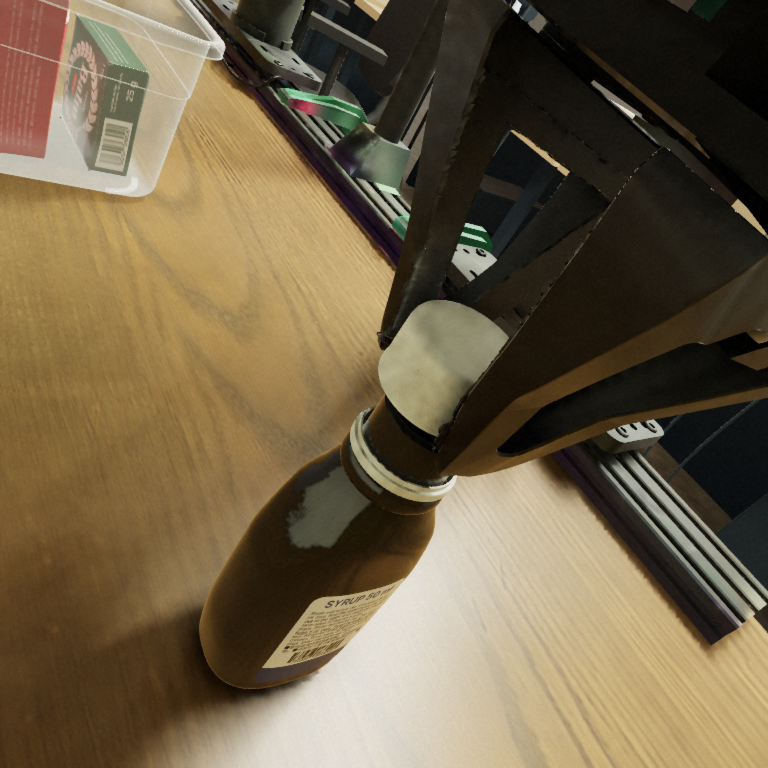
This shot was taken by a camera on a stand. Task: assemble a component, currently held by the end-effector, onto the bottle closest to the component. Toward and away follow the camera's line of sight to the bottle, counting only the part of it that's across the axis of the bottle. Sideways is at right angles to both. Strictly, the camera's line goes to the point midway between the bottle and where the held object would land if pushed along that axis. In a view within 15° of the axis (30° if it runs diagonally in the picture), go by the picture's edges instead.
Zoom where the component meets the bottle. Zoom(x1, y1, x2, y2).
zoom(320, 300, 510, 490)
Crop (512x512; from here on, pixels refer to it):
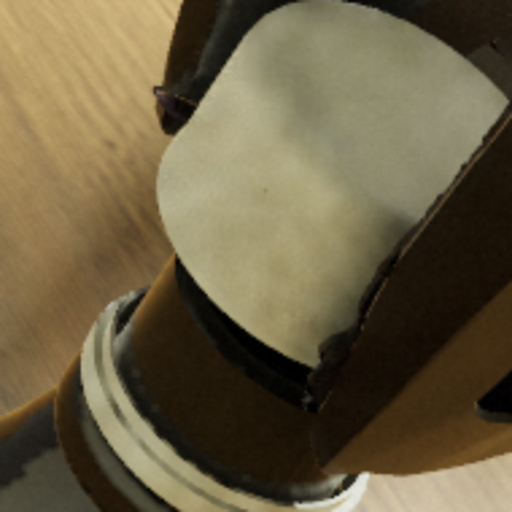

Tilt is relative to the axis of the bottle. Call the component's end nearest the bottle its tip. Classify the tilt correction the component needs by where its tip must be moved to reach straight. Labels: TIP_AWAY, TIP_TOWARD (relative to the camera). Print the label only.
TIP_TOWARD

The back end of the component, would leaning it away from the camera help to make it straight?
Yes

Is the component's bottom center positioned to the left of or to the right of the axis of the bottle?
left
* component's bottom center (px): (311, 242)
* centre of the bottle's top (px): (300, 312)
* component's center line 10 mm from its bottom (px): (370, 165)
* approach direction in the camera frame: [-0.47, 0.71, 0.53]
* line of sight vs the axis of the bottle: 58 deg
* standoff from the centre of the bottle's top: 6.4 mm
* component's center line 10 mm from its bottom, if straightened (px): (372, 157)
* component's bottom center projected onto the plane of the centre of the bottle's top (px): (273, 294)
